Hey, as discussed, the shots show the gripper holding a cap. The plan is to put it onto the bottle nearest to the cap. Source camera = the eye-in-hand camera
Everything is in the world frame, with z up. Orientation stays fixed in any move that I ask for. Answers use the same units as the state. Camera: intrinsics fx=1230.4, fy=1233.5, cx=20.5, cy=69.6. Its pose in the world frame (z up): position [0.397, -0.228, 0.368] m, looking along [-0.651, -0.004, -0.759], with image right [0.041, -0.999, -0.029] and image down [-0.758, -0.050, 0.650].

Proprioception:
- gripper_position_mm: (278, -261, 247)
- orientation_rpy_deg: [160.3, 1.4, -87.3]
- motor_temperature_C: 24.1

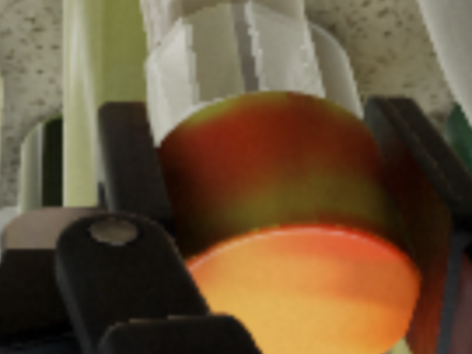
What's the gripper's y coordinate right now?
-261 mm

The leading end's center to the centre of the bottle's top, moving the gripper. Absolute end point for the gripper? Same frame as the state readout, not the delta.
(275, -260, 242)
